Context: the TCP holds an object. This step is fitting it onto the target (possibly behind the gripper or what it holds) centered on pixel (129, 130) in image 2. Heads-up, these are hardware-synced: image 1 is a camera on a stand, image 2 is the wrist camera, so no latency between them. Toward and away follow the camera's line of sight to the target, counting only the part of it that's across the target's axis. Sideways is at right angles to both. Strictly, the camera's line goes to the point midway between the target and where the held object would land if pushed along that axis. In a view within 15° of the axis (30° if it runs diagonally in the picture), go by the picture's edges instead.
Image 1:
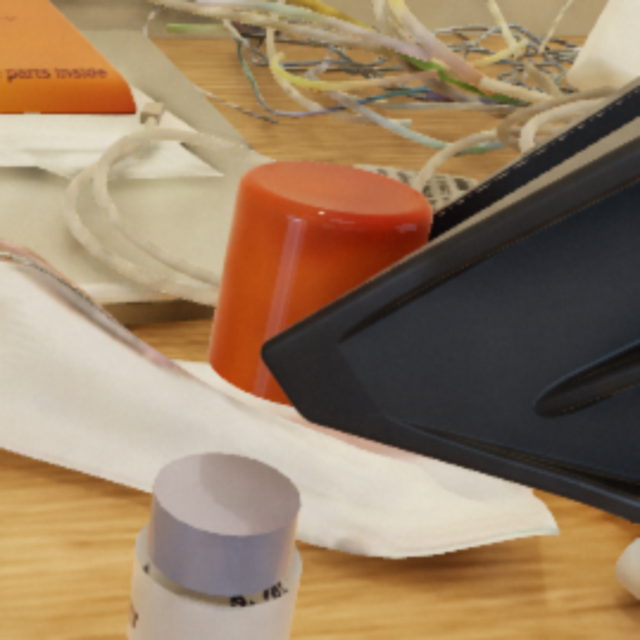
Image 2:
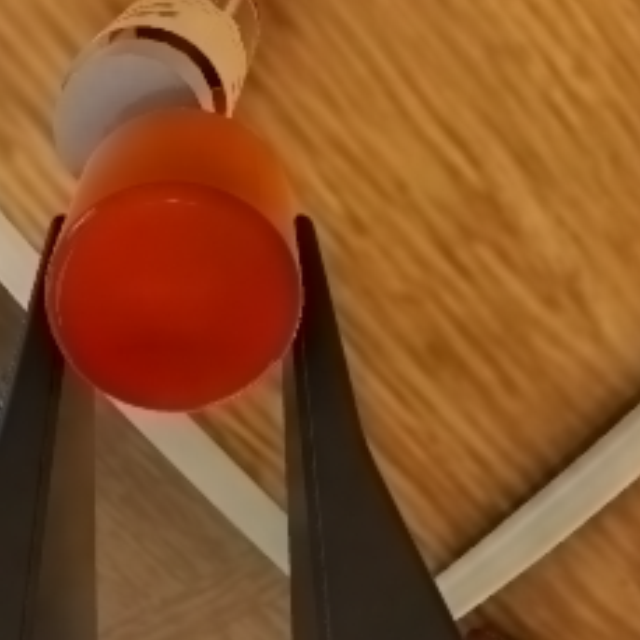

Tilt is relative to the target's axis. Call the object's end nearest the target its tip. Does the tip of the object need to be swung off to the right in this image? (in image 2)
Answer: Yes.

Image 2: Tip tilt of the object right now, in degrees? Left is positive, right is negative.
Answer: +5°

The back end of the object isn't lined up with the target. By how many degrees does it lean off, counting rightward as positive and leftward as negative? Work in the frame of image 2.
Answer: +5°

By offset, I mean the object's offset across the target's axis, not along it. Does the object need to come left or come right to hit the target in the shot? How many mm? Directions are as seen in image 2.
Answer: Left, 10.9 mm
